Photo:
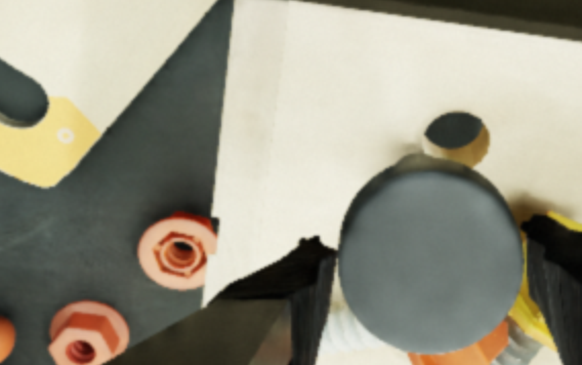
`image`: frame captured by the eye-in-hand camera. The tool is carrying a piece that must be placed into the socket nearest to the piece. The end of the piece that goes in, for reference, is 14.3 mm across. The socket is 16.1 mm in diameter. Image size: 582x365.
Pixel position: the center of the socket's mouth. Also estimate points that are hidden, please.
[456, 141]

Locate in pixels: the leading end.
[418, 181]

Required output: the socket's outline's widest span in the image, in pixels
67

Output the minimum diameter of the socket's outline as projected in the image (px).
60

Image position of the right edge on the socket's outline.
[489, 136]

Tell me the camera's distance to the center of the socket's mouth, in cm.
19.9 cm

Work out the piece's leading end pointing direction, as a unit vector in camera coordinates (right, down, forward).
[-0.03, -0.04, 1.00]

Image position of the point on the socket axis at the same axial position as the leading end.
[458, 151]

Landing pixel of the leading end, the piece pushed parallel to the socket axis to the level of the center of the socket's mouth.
[417, 171]

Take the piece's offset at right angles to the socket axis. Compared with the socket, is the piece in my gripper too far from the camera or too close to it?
It's too far from the camera.

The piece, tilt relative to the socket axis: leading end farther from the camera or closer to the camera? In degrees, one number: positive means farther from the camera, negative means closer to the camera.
15

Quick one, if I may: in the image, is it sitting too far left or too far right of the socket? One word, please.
left

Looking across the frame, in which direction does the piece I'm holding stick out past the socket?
To the left.
